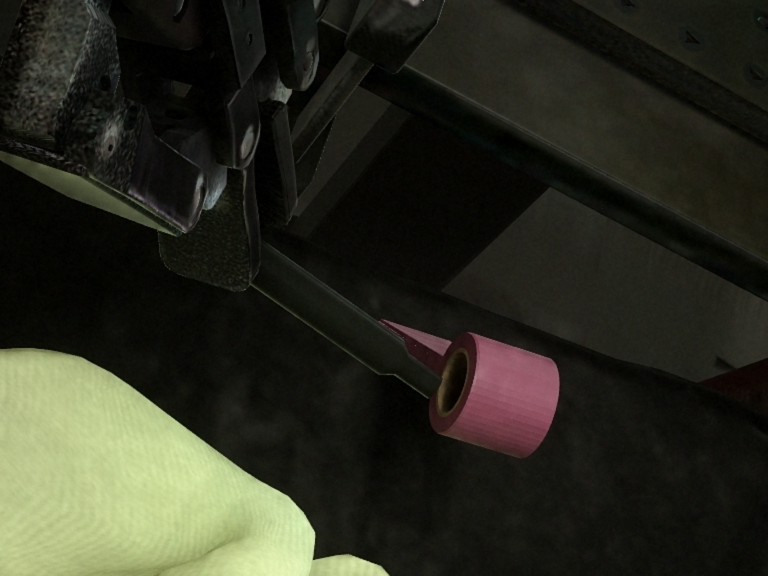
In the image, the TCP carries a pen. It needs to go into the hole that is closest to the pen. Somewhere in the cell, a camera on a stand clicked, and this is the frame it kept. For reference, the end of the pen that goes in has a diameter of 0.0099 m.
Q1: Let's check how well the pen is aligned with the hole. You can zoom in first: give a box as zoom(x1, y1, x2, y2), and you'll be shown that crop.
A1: zoom(290, 230, 510, 450)
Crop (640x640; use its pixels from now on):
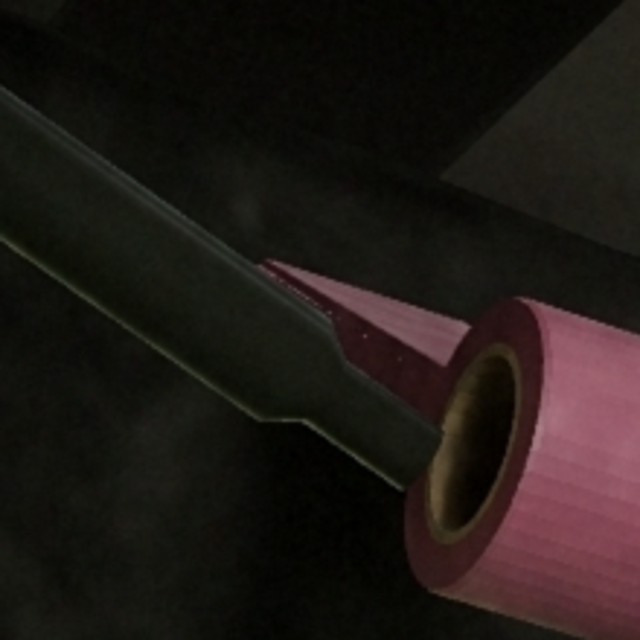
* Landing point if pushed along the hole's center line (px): (449, 468)
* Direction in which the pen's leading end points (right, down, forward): [0.80, 0.57, 0.19]
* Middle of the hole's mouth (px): (472, 443)

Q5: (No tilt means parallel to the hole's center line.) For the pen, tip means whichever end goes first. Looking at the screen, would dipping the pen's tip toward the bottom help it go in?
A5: No

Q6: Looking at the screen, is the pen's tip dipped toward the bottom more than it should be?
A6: Yes

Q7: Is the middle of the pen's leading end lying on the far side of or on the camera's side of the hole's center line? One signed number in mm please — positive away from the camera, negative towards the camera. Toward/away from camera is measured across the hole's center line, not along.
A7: 3

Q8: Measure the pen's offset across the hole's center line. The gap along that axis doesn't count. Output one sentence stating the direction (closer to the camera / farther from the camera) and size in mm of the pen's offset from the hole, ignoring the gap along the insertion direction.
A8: The pen is 3 mm farther from the camera.
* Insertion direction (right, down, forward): [0.90, 0.30, 0.31]

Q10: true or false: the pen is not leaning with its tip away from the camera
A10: true

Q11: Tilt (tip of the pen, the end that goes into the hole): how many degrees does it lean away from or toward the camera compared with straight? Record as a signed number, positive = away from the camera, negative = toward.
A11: -6°
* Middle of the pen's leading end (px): (421, 459)
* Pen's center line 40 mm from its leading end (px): (23, 178)
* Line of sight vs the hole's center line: 68°
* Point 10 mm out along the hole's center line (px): (361, 408)
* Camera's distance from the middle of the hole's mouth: 39.2 cm
